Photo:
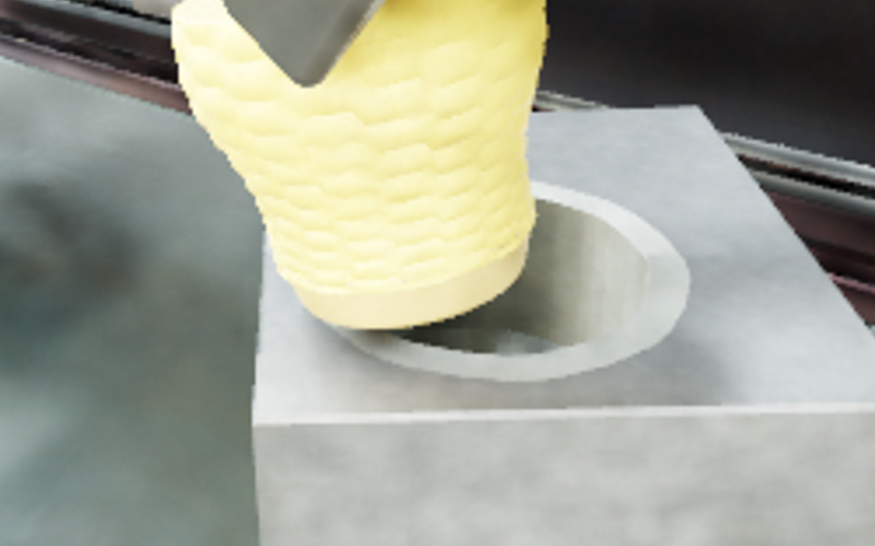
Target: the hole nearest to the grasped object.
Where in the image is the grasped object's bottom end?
[412, 276]
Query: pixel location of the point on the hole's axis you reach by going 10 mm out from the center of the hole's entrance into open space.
[487, 188]
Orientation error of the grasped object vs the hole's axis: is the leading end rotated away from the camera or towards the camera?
towards
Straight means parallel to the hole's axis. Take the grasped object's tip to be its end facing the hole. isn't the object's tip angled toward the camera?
yes
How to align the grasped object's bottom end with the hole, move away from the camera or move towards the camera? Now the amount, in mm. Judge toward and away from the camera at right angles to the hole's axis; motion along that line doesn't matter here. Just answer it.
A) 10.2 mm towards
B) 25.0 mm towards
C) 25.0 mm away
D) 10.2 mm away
D
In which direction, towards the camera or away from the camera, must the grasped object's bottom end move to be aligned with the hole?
away
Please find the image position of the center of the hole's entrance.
[485, 262]
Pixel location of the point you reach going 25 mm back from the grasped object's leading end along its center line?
[365, 63]
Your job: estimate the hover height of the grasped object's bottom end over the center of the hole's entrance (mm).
4.0 mm
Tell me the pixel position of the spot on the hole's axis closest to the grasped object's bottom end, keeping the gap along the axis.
[485, 233]
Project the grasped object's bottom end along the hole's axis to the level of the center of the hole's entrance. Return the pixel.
[412, 307]
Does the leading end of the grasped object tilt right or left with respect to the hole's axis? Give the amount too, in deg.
right, 11 deg
